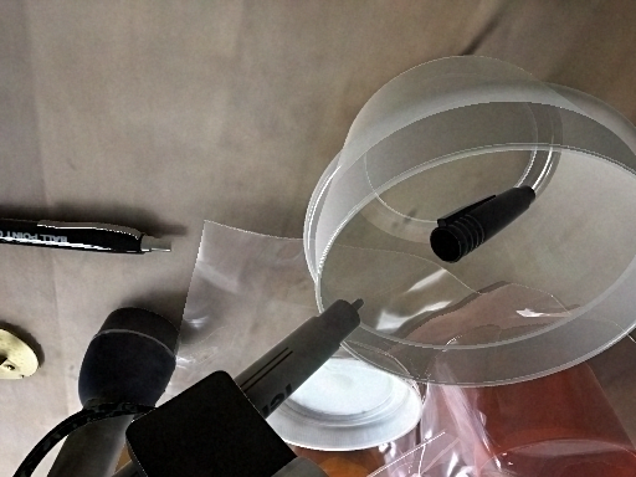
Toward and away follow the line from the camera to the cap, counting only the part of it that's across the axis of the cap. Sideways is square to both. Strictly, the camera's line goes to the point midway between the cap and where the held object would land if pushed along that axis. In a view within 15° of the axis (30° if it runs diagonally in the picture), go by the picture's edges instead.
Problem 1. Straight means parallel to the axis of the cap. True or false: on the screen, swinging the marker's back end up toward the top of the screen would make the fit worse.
False
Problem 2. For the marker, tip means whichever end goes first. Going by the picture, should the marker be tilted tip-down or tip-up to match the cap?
tip-down
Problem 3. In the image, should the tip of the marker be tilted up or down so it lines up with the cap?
down
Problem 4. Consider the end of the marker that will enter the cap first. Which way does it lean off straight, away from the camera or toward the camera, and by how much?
Away from the camera, 4°
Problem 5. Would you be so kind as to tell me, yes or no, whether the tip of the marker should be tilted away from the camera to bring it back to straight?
No
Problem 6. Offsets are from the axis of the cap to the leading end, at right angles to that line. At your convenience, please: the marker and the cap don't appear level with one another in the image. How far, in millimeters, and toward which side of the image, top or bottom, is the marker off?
Toward the bottom, 0.7 mm
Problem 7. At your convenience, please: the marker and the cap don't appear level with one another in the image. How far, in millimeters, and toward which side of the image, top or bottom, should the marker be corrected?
Toward the top, 0.7 mm
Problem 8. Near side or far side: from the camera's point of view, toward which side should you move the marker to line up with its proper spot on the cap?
Near side
